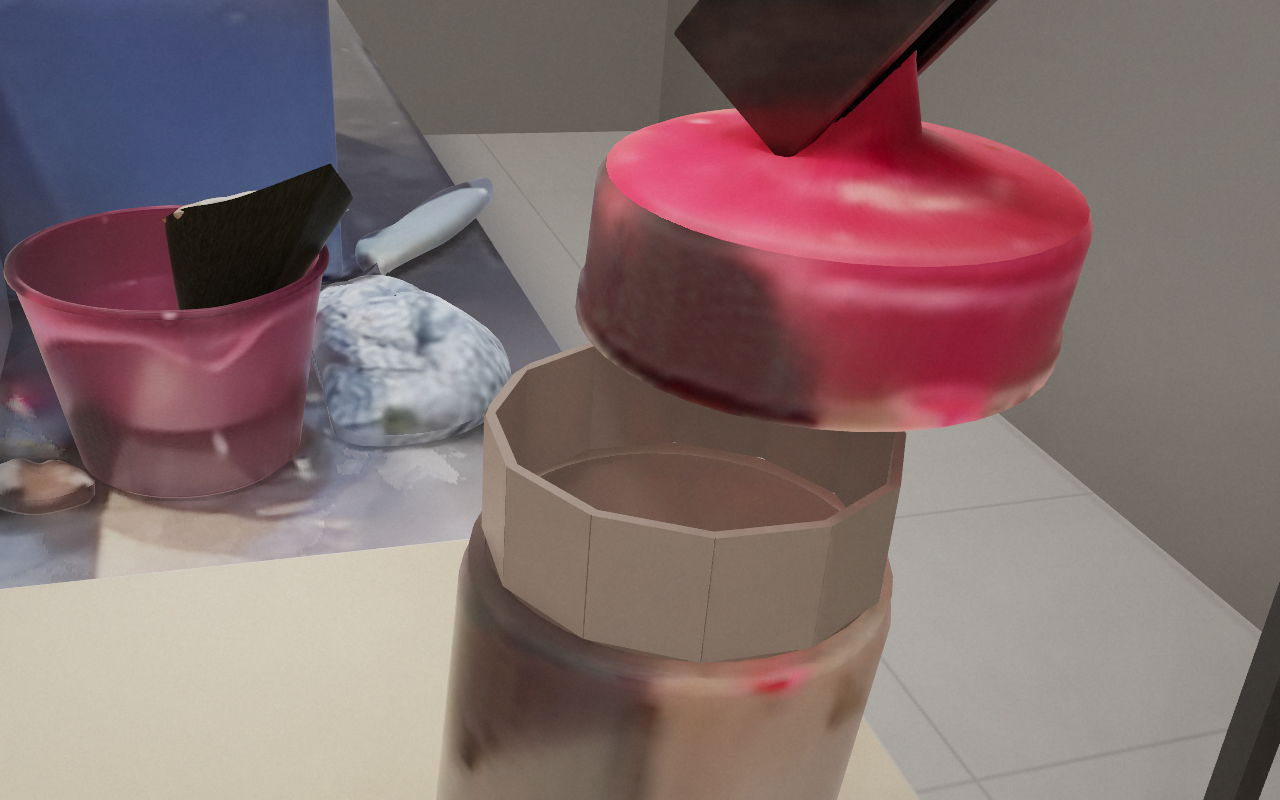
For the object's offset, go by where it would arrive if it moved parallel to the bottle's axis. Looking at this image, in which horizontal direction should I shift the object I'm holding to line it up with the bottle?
To the left.
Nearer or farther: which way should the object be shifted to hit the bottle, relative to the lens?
Nearer
